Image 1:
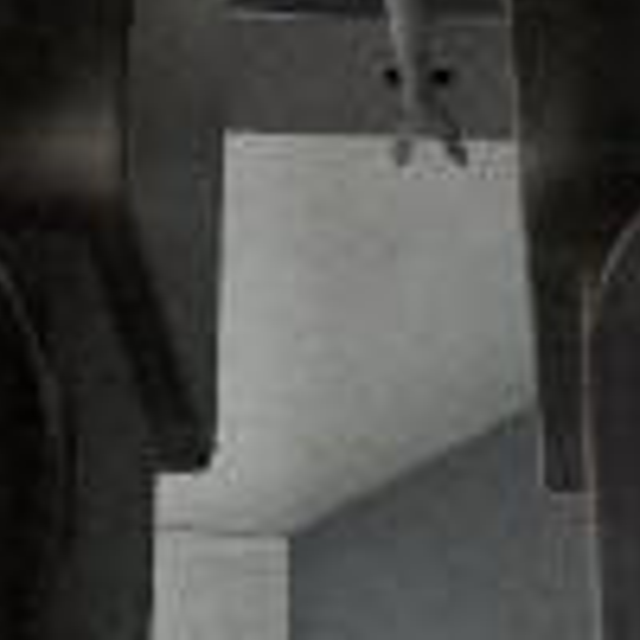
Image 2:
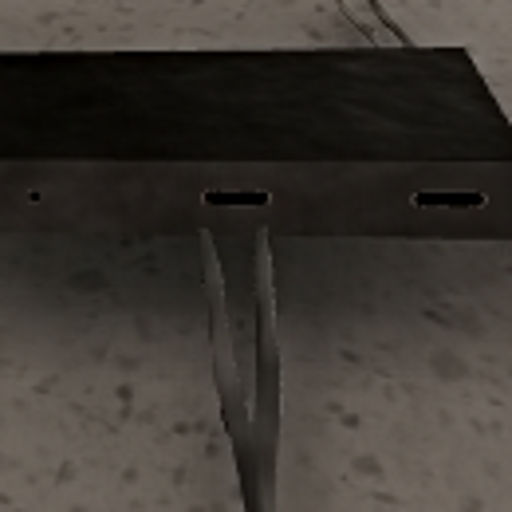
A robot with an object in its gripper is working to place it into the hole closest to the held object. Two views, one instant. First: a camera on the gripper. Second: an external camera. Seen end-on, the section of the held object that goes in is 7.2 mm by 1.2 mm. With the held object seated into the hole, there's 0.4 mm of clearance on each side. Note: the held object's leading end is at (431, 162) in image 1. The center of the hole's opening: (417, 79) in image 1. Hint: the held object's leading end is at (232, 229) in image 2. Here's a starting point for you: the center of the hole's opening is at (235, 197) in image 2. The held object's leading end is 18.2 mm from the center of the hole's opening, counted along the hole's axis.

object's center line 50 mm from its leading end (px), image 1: (416, 76)
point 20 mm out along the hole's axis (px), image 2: (245, 290)
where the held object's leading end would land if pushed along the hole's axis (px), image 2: (225, 150)
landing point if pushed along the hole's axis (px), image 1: (431, 152)
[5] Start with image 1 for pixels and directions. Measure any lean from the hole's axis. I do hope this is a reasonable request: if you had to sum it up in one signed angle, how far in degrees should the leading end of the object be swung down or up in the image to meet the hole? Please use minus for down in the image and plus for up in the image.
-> +10°
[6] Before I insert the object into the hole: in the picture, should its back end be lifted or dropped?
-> Dropped
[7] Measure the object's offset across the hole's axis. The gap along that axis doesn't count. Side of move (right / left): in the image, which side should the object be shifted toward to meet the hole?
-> Left
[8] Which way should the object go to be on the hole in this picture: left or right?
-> left
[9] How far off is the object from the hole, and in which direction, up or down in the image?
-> 7 mm down
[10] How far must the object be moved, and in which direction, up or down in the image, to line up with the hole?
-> 7 mm up
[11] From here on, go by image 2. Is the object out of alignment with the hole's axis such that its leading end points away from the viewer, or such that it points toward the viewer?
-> toward
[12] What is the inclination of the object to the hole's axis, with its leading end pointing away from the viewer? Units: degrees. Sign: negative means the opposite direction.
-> -10
